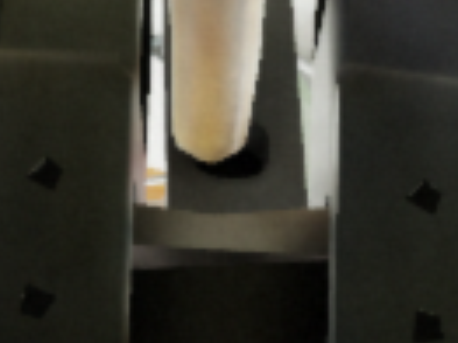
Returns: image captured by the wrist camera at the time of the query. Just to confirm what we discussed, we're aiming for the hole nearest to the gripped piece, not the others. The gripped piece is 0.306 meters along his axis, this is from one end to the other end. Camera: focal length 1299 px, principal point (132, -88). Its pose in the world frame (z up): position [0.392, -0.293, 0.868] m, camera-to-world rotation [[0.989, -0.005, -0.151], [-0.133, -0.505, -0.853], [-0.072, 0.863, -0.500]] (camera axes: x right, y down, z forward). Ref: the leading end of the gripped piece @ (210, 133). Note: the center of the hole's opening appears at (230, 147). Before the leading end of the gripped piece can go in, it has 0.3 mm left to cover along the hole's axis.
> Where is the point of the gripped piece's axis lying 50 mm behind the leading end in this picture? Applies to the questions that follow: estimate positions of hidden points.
(216, 42)
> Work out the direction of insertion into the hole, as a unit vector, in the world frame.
[-0.11, -0.99, 0.00]
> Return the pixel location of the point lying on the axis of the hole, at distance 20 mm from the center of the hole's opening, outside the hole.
(234, 113)
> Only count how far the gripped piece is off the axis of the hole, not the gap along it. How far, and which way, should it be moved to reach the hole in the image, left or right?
4.7 mm right
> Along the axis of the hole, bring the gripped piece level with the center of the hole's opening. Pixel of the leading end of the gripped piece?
(210, 133)
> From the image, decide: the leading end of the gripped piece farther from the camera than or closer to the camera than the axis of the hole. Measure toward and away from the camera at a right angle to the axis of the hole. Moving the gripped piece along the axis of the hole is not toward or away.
farther
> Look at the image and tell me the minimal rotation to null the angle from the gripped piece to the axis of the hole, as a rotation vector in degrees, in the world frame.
[-1, 0, 0]
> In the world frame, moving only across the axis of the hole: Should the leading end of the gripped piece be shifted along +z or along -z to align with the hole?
+z
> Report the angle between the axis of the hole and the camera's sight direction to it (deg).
20°
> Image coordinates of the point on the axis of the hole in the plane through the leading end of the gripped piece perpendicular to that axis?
(230, 147)
